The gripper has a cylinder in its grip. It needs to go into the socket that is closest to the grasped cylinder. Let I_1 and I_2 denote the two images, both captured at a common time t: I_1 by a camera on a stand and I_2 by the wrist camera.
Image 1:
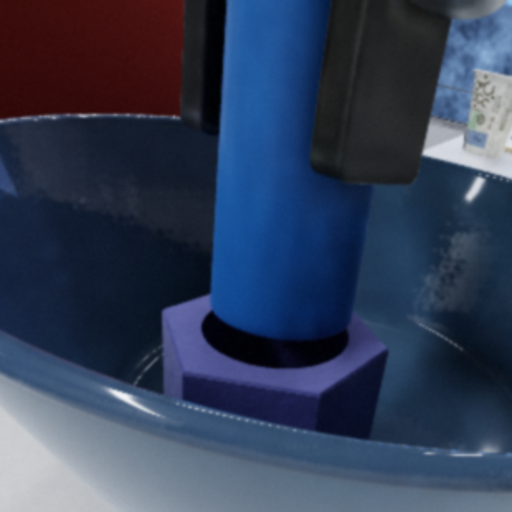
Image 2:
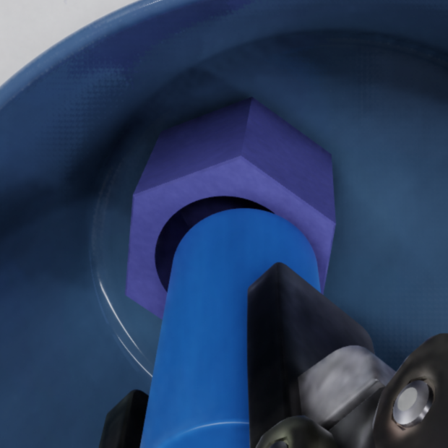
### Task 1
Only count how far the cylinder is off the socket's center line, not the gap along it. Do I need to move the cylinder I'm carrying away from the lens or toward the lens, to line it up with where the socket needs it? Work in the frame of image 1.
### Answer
I need to move it toward the lens.

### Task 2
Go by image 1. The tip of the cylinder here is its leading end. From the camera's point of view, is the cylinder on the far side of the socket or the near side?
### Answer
The far side

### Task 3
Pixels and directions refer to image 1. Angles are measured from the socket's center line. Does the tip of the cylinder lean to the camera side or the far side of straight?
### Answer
It leans to the camera side, by 3°.

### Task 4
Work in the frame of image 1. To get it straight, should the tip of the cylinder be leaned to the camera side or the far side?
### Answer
Lean it 3° to the far side.

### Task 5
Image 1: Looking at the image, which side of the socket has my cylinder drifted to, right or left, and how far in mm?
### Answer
Right, 0.7 mm
